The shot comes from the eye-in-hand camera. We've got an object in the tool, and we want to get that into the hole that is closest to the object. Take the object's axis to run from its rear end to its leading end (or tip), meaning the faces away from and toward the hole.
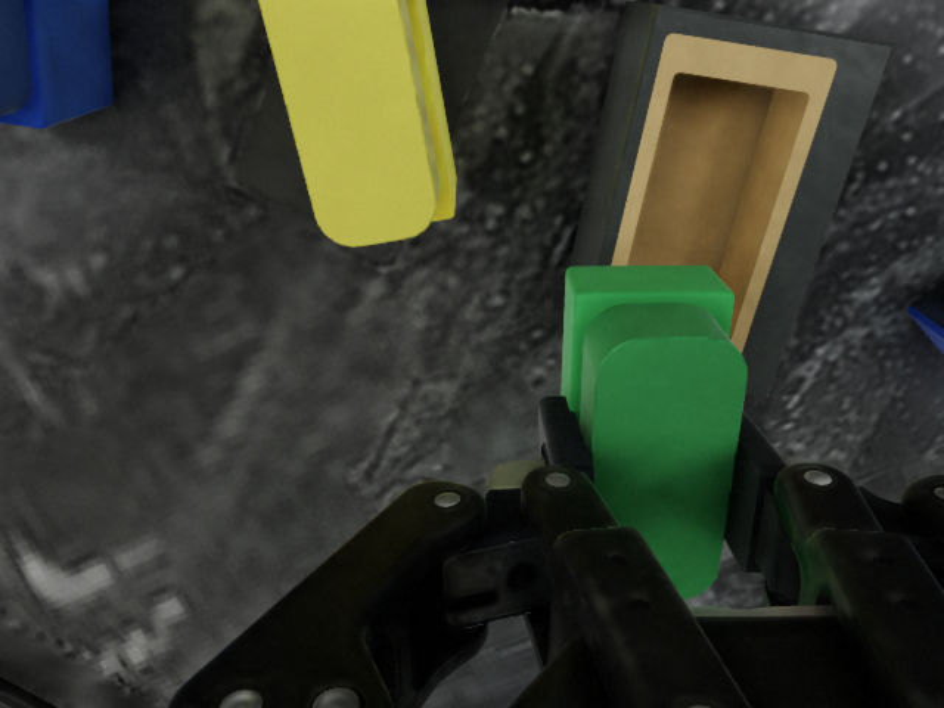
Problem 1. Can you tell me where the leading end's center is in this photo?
[628, 395]
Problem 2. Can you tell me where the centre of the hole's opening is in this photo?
[704, 218]
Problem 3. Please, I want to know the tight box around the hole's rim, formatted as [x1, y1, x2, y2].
[611, 71, 811, 343]
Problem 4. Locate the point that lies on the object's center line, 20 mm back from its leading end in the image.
[645, 438]
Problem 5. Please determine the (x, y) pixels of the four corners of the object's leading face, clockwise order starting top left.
[565, 265], [711, 264], [682, 508], [556, 508]
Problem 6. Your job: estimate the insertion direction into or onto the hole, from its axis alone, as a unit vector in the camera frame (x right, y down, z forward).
[0.00, -0.43, 0.90]
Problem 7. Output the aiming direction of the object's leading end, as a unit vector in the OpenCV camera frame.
[0.01, -0.40, 0.92]
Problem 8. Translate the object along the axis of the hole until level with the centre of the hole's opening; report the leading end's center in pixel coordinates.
[608, 345]
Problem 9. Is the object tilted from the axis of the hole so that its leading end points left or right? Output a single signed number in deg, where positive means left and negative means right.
-0.7
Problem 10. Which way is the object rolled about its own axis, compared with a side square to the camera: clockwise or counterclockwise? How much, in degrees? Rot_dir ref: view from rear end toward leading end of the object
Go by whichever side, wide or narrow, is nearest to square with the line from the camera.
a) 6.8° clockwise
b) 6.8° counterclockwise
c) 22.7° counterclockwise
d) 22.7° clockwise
d
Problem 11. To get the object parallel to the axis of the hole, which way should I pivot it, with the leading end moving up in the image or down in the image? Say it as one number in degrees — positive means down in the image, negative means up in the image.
-2.0
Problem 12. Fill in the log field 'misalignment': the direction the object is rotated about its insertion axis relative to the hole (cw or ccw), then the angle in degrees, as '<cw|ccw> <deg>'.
ccw 9.1
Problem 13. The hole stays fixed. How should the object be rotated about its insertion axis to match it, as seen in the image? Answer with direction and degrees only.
clockwise 9.1 degrees
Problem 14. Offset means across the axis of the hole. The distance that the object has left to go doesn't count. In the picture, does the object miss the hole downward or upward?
It misses downward in the picture.
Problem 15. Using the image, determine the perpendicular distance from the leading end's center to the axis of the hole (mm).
40.3 mm
